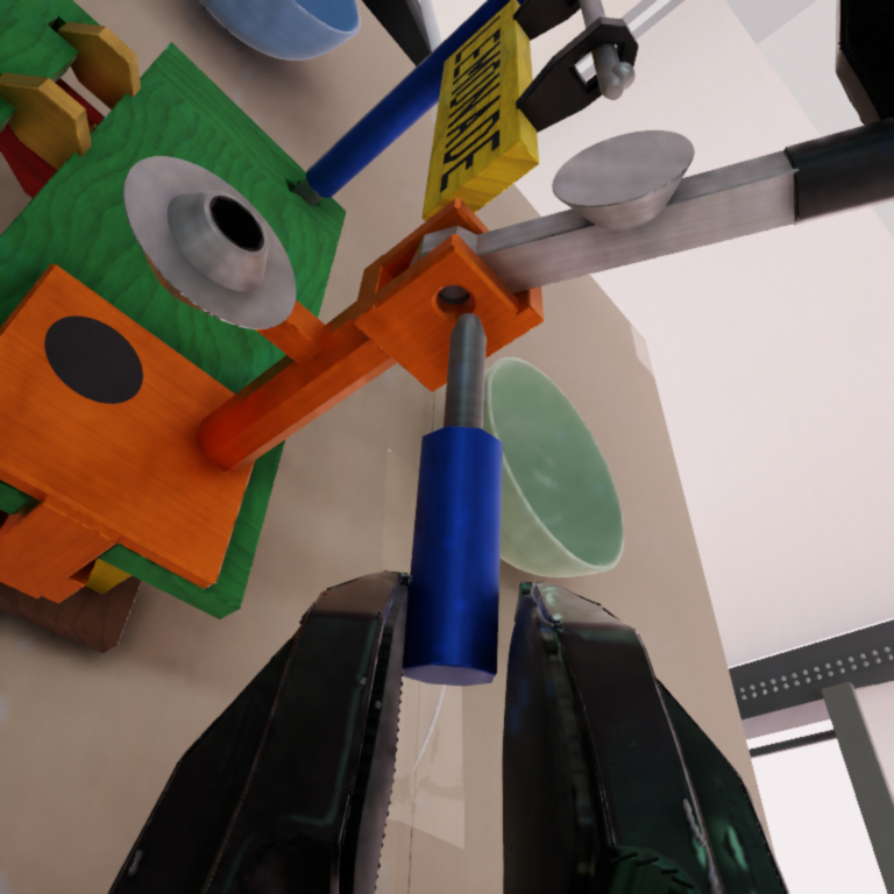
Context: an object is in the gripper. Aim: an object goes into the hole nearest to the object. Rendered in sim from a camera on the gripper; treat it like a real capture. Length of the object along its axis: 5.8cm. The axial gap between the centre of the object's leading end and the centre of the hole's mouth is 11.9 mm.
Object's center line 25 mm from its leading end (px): (461, 449)
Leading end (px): (469, 319)
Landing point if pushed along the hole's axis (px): (471, 278)
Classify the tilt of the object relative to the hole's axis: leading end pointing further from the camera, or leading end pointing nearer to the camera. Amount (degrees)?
14 degrees nearer
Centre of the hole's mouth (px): (453, 302)
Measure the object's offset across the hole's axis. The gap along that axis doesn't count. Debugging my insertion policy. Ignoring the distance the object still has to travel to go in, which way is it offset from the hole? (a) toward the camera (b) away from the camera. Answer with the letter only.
a
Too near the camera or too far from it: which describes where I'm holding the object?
Too near the camera.
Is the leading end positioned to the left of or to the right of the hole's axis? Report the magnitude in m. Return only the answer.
0.003 m right
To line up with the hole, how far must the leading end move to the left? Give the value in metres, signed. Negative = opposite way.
0.003
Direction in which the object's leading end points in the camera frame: [0.06, -0.87, 0.48]
